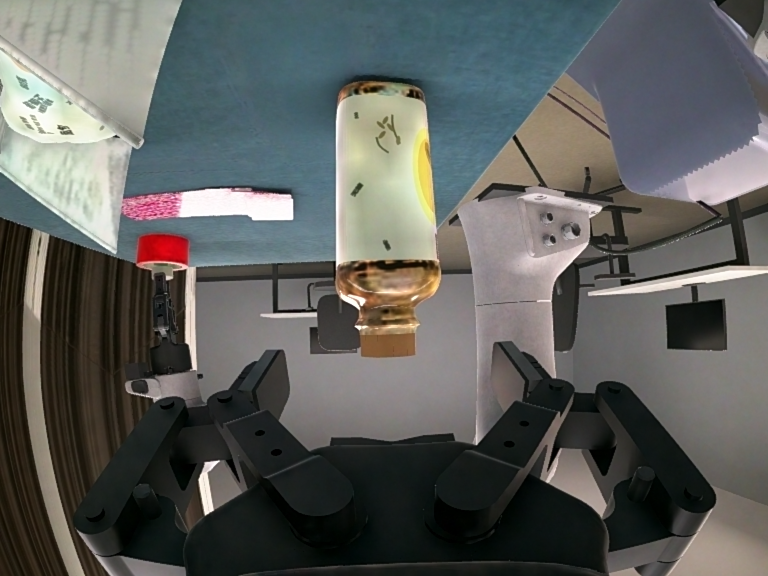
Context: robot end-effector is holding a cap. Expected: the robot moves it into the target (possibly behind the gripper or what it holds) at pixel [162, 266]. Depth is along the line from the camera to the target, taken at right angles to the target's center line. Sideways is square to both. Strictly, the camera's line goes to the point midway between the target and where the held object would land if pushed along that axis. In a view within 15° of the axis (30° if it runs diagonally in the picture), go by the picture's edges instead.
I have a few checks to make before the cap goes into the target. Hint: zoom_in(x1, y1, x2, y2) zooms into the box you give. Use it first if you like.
zoom_in(110, 210, 210, 310)
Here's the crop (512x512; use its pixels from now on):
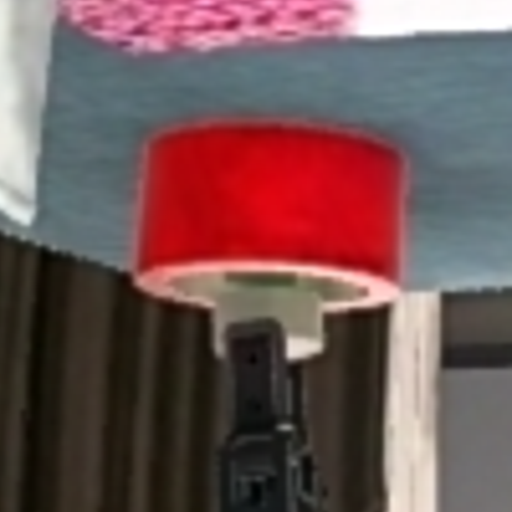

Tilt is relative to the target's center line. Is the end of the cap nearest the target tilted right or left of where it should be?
left

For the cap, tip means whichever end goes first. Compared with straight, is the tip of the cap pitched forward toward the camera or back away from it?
The tip is pitched back away from the camera.
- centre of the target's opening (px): (267, 288)
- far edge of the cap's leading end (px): (266, 314)
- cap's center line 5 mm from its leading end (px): (267, 314)
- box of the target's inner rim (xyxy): [166, 270, 368, 305]
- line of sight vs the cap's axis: 76 degrees
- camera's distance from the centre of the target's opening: 71.1 cm
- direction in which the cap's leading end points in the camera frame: [-0.16, -0.98, 0.13]
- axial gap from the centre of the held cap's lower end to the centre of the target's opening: 4.7 mm
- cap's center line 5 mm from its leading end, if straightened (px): (266, 314)
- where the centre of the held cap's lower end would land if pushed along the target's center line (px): (267, 287)
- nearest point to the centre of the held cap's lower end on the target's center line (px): (266, 301)
